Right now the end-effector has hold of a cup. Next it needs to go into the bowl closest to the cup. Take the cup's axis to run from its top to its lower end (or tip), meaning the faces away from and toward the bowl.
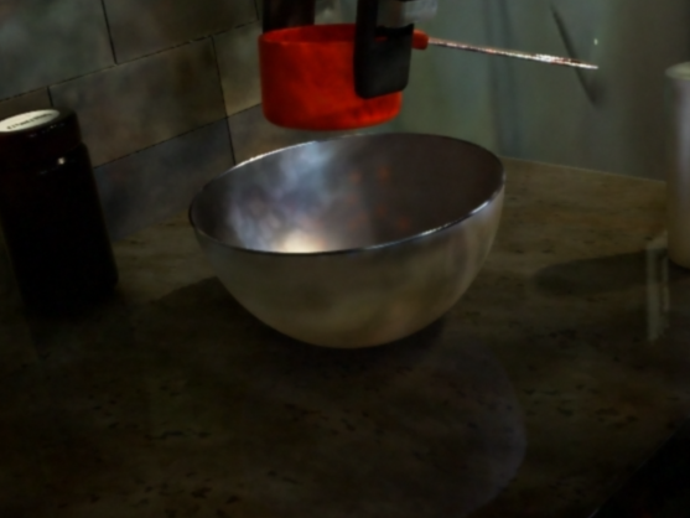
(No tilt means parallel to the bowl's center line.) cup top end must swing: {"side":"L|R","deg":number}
{"side":"L","deg":6.3}
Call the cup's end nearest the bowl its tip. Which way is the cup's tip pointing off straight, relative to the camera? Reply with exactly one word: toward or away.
toward
